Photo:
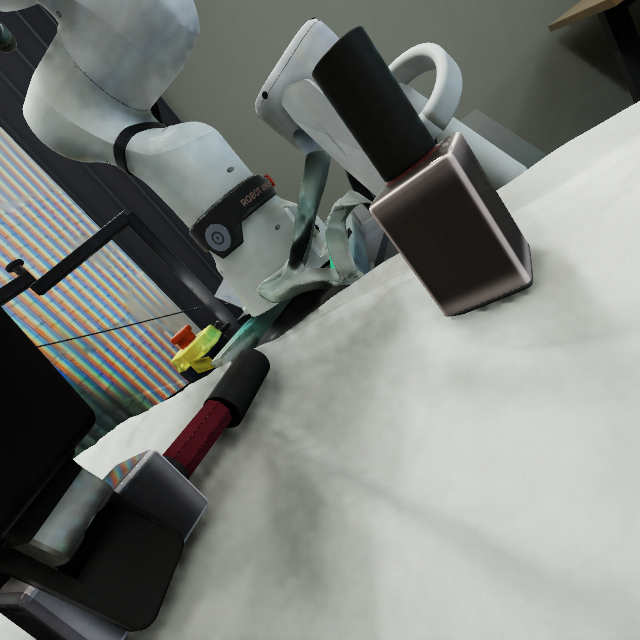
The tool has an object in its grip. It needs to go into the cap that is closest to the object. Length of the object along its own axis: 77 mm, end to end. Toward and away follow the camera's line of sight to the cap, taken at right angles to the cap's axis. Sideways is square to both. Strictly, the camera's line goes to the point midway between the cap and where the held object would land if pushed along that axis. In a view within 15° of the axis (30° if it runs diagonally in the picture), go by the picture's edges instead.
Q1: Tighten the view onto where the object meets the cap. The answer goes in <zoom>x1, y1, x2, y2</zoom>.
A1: <zoom>110, 350, 280, 520</zoom>
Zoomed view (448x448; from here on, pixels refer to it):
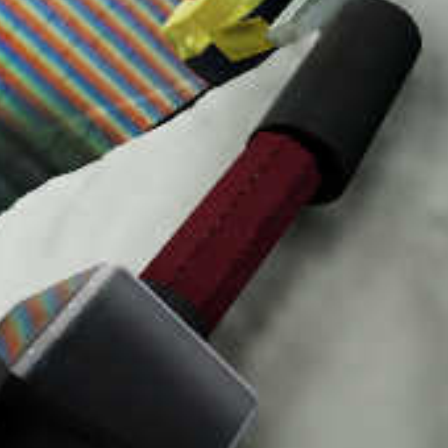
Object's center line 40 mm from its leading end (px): (103, 394)
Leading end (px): (284, 163)
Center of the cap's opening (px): (295, 166)
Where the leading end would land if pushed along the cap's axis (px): (288, 156)

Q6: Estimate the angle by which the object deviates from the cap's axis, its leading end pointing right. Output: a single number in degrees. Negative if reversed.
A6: 5

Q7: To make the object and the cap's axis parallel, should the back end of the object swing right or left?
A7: Right

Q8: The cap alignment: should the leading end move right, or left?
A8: Right
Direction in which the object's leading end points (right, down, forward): [0.33, -0.50, 0.80]
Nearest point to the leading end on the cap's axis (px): (291, 173)
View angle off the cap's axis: 52 deg

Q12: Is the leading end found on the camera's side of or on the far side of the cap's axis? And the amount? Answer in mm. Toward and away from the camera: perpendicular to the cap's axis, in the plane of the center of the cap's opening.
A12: Camera's side, 1.2 mm

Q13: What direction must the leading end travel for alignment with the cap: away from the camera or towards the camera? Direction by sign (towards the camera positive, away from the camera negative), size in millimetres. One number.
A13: -1.2

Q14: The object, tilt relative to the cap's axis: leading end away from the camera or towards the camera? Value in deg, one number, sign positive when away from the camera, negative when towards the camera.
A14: -4

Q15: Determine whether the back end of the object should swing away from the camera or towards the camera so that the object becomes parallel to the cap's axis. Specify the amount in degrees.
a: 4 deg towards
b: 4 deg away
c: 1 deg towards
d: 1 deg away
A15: a
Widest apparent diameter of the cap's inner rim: 94 px
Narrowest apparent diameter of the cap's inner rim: 61 px
